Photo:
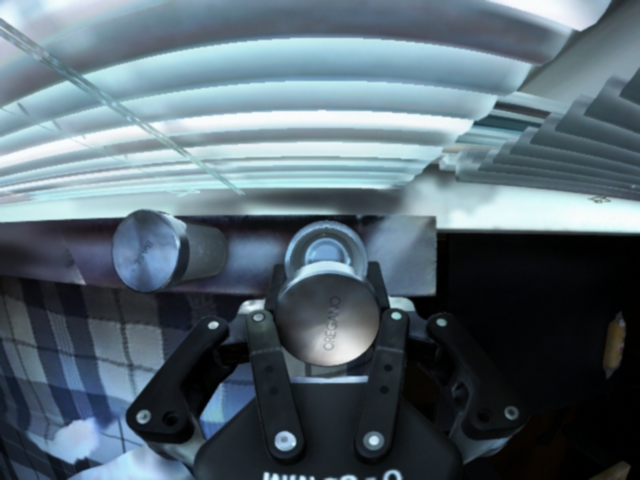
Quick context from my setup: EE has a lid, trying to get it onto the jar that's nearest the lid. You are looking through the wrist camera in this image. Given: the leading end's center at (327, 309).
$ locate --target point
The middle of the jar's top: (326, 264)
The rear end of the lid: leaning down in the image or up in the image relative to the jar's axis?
Down
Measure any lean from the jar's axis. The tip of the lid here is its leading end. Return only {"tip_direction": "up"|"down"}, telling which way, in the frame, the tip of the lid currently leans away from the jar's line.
{"tip_direction": "up"}
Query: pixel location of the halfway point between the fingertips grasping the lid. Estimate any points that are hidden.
(326, 274)
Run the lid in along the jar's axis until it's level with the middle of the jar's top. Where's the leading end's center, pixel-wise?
(327, 305)
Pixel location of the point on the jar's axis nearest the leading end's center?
(326, 265)
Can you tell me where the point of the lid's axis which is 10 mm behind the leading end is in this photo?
(327, 319)
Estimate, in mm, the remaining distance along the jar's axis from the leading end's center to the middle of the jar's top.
Unclear when looking along the axis: probably 4 to 19 mm. A side view would help.
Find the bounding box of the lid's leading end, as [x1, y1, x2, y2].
[276, 260, 377, 351]
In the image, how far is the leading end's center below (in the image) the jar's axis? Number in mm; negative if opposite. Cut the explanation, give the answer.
+19
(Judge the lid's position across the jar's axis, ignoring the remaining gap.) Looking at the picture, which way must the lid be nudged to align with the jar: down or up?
Up
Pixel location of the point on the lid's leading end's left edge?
(276, 308)
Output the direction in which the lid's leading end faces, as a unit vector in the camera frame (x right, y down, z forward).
[0.00, -0.21, 0.98]
